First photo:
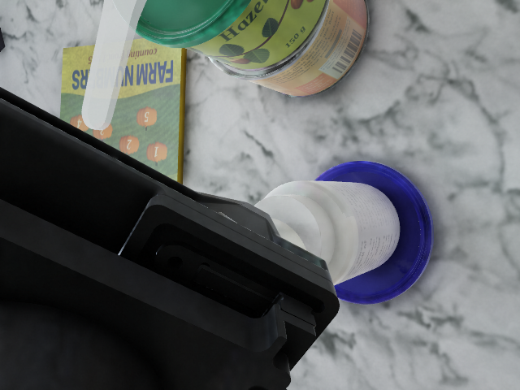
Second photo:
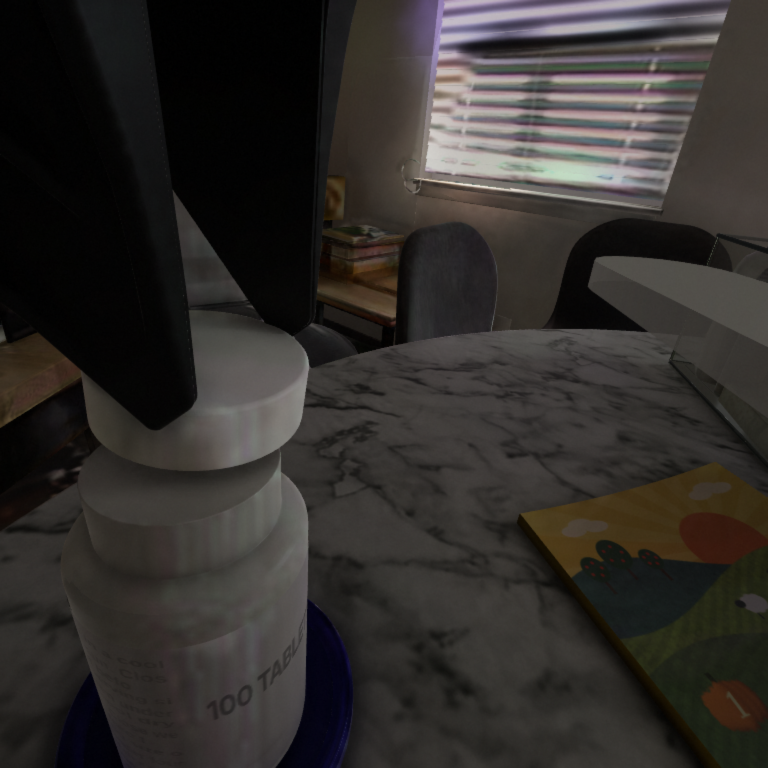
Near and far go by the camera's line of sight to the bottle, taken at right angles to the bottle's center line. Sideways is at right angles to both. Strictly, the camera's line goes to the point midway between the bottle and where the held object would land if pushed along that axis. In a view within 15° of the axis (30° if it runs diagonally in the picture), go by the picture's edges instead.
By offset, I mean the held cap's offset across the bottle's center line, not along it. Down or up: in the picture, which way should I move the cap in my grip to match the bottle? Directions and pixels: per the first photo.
up
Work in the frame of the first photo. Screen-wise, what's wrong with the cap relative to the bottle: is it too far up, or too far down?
It's too far down on the screen.
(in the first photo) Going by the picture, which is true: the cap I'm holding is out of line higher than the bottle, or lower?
lower
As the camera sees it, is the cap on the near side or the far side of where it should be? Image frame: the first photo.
the far side
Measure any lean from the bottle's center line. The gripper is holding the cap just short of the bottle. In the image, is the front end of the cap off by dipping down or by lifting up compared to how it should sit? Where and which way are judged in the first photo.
down
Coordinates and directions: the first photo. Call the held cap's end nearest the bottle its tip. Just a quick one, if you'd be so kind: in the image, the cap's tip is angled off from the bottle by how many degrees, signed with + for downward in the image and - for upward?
+6°
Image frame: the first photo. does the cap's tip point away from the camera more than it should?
no
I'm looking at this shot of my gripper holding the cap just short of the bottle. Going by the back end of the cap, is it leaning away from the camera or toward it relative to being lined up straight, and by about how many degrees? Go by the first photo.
Away from the camera, 3°
